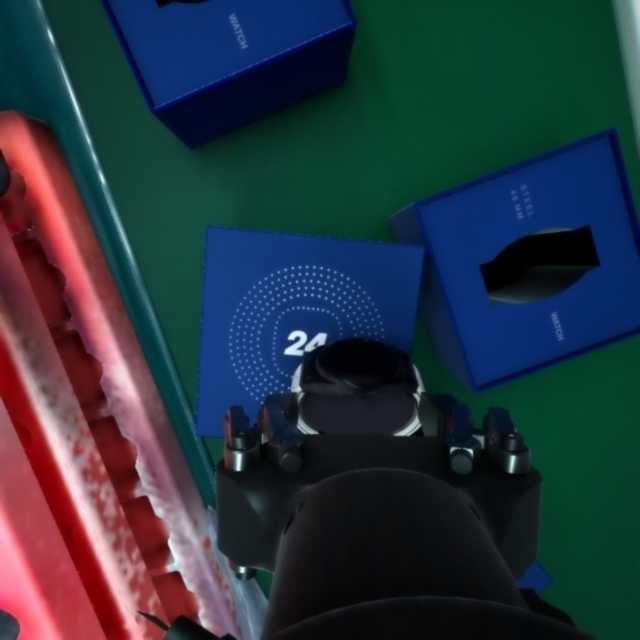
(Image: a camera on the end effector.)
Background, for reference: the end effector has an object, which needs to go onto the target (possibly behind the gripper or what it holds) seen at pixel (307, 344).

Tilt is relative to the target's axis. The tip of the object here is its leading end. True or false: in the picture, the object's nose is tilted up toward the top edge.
True

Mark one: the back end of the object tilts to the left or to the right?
left

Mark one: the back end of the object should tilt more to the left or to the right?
right

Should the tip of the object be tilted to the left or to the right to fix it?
The tip should be tilted to the left.

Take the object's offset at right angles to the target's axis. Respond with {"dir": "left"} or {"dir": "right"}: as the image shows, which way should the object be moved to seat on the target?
{"dir": "left"}

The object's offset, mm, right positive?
27.7 mm

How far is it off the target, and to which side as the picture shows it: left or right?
27.7 mm to the right

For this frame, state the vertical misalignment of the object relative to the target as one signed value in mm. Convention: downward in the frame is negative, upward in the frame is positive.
+3.0 mm

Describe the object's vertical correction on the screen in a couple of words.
Move it down
